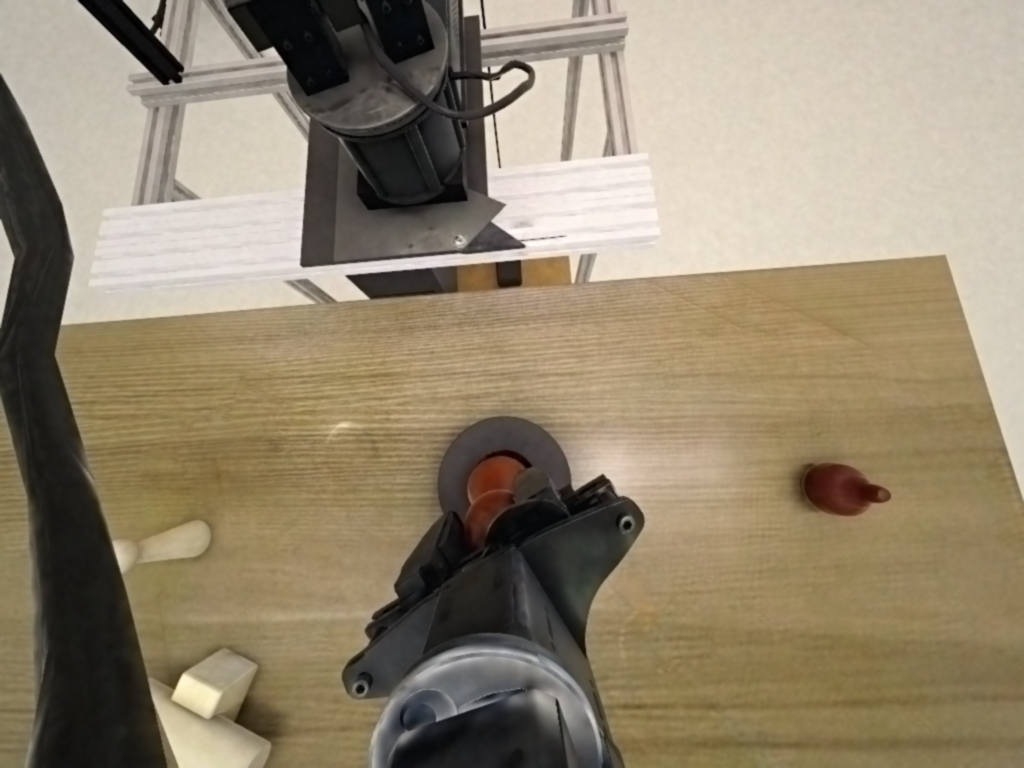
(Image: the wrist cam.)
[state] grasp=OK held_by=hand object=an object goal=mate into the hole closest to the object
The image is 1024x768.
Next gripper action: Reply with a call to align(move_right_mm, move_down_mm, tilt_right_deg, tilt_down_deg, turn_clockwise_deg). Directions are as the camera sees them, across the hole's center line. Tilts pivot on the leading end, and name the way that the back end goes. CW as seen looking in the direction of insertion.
align(0.9, -1.8, -6, -12, 0)
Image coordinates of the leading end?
[500, 488]
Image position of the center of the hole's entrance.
[503, 483]
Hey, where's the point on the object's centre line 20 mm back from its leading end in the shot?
[500, 499]
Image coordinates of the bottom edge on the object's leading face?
[500, 520]
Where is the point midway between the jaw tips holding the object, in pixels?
[497, 512]
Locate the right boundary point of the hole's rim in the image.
[536, 483]
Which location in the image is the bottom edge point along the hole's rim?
[503, 518]
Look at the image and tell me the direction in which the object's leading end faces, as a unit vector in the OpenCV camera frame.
[-0.03, -0.01, 1.00]
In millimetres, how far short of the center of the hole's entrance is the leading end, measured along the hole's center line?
Unclear when looking along the axis: roughly 0 to 25 mm. A side view would settle it.
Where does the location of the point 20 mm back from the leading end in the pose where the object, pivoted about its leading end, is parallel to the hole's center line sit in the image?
[496, 491]
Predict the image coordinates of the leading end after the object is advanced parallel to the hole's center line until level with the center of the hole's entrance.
[502, 486]
